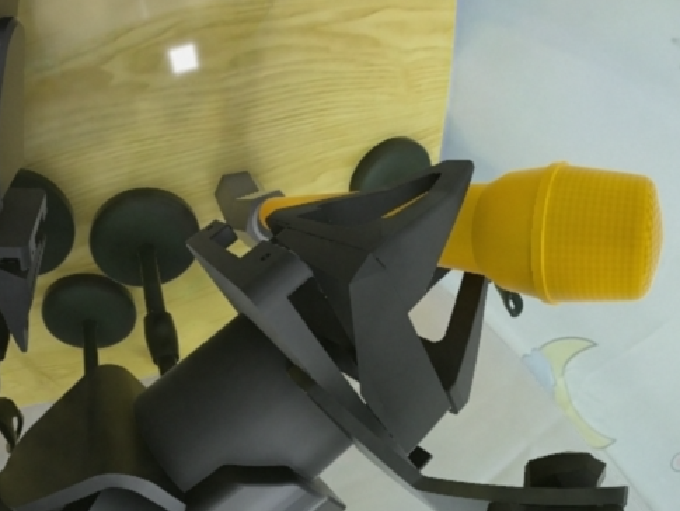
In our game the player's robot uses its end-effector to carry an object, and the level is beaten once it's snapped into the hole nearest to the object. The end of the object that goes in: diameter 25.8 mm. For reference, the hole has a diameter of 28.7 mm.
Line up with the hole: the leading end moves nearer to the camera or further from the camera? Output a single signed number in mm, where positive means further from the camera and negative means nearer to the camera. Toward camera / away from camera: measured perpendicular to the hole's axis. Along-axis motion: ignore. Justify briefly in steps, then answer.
Leading end at (273, 214), hole at (273, 221)
Gap along the axis ≈ 11.0 mm
Pushed straight in, it lands at (266, 213)
Its miss has a component of 7.6 px nearer to the camera
Scale that way ≈ 1.17 px/mm
Offset = 7.6 / 1.17 = 6.5 mm
=> 6.5
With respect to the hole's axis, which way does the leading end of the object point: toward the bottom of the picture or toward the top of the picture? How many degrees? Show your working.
Leading end at (273, 214)
50 mm back along its center line: (310, 216)
If it were straight, that would be at (309, 216)
The difference has a component of 0.4 px toward the bottom of the picture
At about 1.62 px/mm, that's 0.4 / 1.62 = 0.2 mm
Its back end leans asin(0.2 / 50) = 0° that way
=> 0°
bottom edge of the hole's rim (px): (272, 239)
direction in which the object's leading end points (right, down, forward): [-0.53, -0.02, 0.85]
